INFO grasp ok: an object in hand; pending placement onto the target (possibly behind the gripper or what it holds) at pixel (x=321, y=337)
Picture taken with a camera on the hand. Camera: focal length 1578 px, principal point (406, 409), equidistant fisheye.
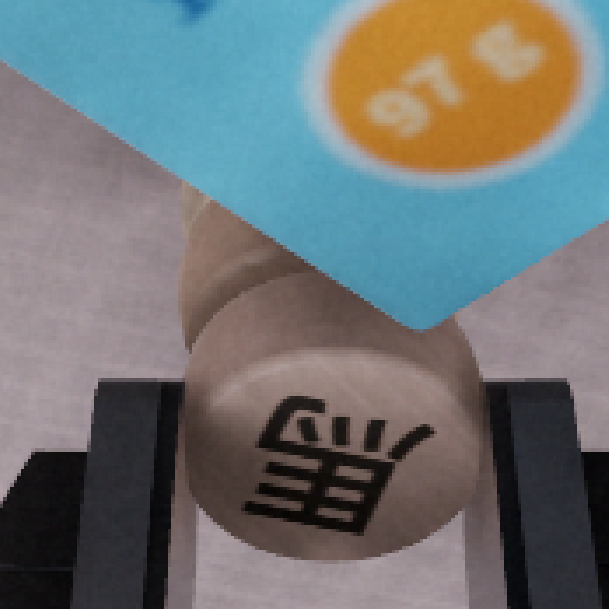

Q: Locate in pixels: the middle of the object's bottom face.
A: (331, 377)

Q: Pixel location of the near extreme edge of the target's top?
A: (316, 242)

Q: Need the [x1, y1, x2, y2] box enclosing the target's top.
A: [182, 242, 461, 420]

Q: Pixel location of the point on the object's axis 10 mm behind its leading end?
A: (333, 463)

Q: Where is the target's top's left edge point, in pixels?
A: (182, 345)

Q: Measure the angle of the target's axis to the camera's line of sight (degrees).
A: 51 deg

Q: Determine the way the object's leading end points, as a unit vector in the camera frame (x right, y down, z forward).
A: [-0.05, -0.69, 0.72]

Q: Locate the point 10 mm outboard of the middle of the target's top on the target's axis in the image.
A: (326, 429)

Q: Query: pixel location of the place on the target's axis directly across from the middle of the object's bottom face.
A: (325, 396)

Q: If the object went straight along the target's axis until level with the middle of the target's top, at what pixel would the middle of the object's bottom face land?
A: (328, 318)

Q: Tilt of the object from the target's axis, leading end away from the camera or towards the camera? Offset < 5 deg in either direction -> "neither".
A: Away

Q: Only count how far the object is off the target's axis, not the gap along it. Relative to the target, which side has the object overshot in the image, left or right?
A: Right

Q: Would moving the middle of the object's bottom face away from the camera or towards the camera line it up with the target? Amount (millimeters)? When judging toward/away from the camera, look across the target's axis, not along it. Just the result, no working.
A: Away, 2.6 mm
